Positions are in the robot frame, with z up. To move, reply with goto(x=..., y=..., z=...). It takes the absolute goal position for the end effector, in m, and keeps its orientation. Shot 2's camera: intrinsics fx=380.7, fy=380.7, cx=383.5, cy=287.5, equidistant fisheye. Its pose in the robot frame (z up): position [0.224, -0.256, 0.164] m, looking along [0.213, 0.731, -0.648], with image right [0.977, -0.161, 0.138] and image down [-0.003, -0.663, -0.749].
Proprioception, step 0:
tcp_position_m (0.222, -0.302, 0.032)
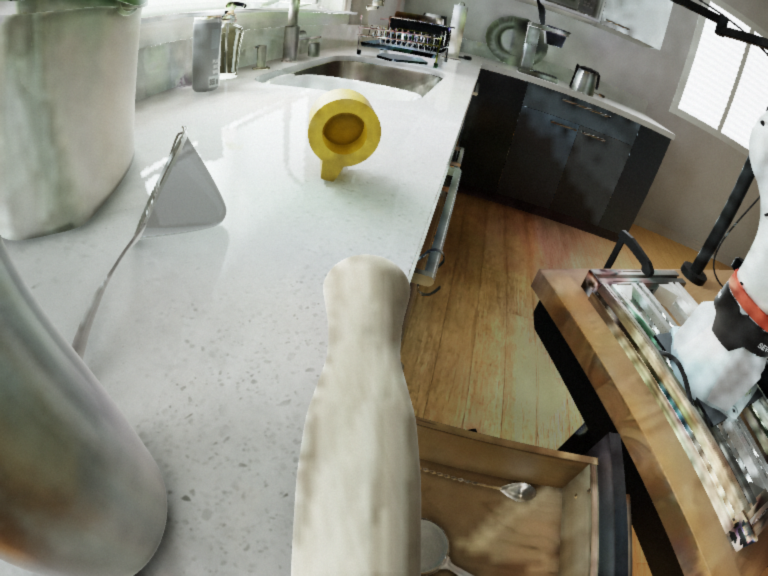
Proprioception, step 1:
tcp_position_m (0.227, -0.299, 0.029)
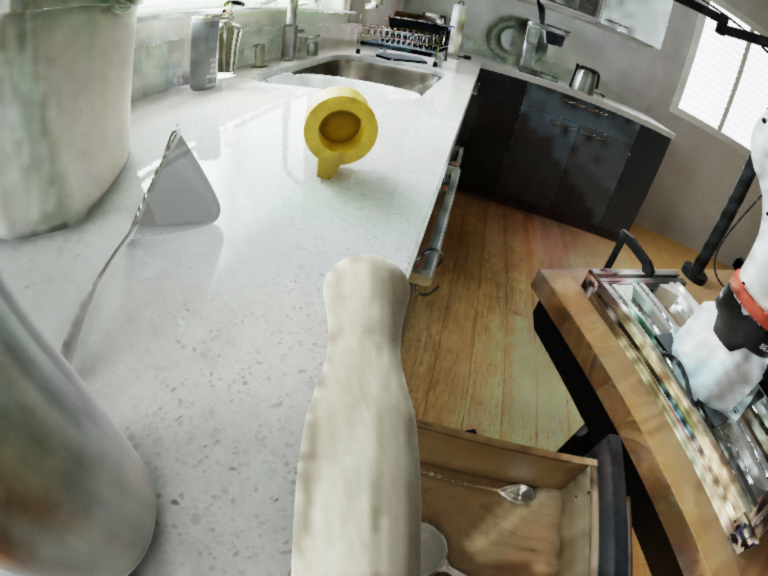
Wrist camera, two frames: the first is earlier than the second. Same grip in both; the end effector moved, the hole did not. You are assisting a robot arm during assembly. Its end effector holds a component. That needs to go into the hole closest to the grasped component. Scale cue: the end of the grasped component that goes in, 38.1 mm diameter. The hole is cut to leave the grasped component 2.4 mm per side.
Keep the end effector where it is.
goto(x=0.227, y=-0.299, z=0.029)
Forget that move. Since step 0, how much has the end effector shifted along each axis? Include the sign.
(0.005, 0.003, -0.003)
